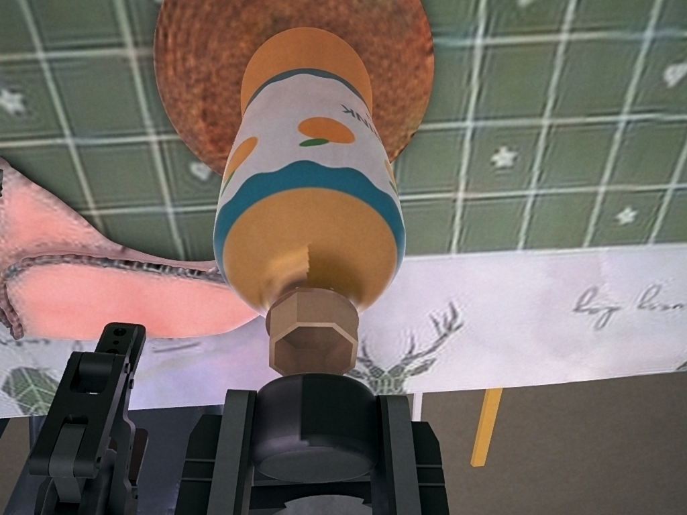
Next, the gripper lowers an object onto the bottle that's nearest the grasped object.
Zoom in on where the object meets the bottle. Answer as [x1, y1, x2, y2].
[200, 270, 420, 490]
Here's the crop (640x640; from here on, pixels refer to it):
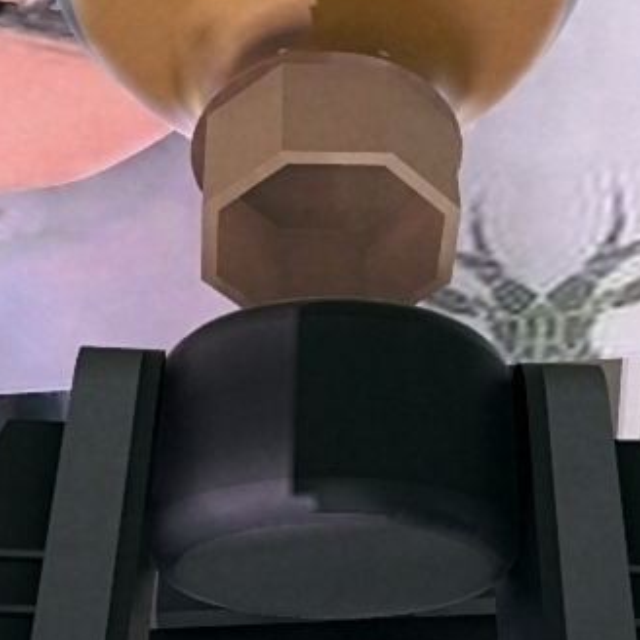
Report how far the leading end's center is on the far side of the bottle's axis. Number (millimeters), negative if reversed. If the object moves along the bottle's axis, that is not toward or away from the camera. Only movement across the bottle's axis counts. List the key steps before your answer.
Leading end at (336, 363), bottle at (328, 246)
Gap along the axis ≈ 11.0 mm
Pushed straight on, it lands at (334, 267)
Its miss has a component of 21.0 px further from the camera
Scale that way ≈ 7.59 px/mm
Offset = 21.0 / 7.59 = 2.8 mm
=> 2.8
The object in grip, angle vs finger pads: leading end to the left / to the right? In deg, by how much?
Left, 1 deg
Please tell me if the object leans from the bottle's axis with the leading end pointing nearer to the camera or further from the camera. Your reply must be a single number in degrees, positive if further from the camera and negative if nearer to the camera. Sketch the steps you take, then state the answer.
If it were straight, the object would be seen about 51° from end-on
It's seen about 67° from end-on
Its tail end leans 67 - 51 = 16° further from the camera, so its leading end points nearer to the camera
=> -16
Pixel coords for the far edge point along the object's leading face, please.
(340, 428)
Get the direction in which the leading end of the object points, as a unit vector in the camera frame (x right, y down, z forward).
[-0.01, -0.80, 0.61]
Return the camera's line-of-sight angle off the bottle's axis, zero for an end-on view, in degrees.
47 deg
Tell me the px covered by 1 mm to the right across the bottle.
11.1
